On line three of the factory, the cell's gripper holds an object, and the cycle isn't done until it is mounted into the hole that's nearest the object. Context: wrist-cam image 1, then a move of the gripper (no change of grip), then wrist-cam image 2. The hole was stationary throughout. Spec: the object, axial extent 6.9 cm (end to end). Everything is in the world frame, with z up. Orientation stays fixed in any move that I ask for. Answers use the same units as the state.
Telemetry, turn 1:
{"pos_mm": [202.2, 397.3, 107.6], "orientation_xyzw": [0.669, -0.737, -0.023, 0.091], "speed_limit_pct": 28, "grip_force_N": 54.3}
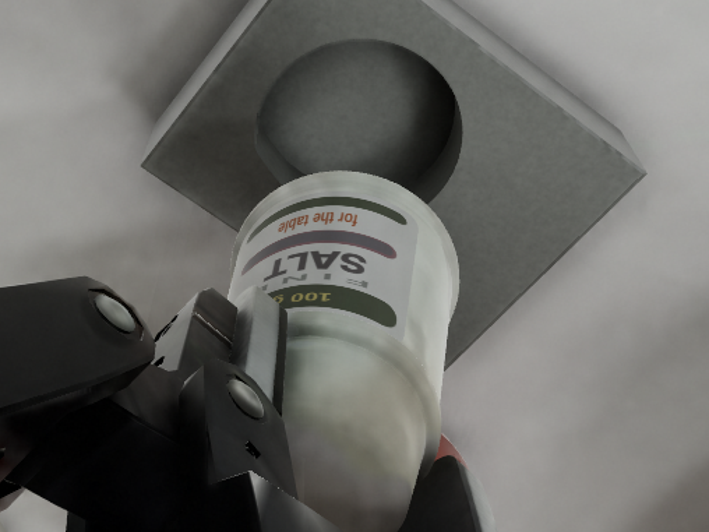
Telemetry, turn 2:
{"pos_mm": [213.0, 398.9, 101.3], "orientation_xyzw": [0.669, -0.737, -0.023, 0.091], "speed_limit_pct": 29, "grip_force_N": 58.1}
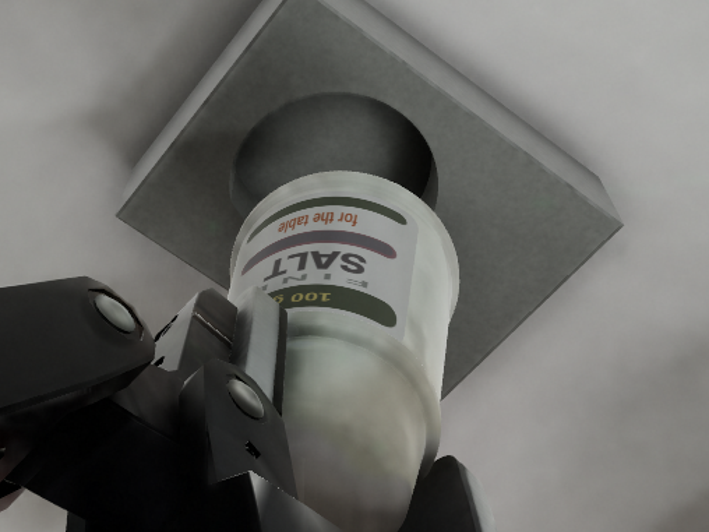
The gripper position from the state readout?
[213.0, 398.9, 101.3]

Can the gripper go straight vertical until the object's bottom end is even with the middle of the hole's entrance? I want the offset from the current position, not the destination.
[0.0, 0.0, -27.1]

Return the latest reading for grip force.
58.1 N

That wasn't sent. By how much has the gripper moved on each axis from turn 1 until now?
[10.8, 1.6, -6.3]
